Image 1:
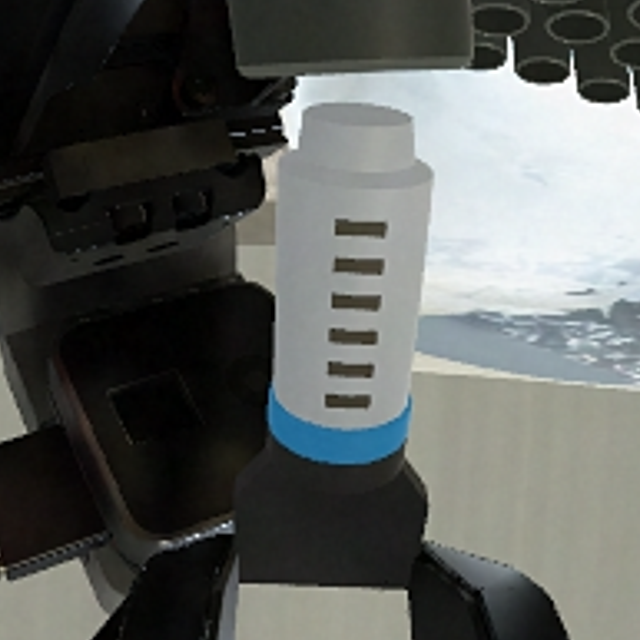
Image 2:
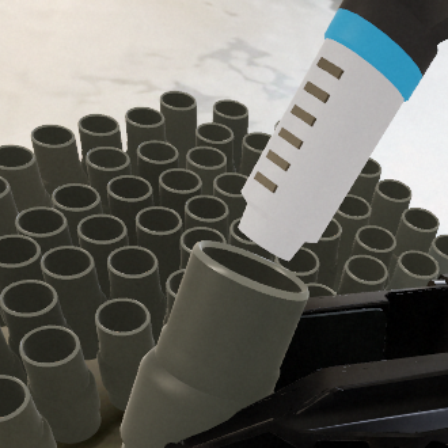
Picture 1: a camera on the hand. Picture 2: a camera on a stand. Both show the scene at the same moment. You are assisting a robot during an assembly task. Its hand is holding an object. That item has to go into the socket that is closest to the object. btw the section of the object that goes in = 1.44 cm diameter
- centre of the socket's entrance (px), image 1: [356, 68]
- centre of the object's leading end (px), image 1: [358, 113]
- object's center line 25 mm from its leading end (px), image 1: [344, 350]
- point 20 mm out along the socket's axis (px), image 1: [371, 277]
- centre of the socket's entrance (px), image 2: [254, 266]
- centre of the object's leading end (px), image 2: [264, 243]
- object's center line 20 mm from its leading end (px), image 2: [329, 132]
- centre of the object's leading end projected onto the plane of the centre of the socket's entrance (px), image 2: [255, 267]
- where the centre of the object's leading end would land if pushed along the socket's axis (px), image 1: [353, 68]

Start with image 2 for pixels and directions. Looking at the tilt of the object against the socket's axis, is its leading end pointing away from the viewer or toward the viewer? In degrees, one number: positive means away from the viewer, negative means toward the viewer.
-2

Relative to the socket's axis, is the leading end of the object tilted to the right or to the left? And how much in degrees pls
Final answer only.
10° left

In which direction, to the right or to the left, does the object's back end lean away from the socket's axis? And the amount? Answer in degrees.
10° right

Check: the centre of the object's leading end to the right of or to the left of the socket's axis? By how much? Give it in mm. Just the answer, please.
0.2 mm right
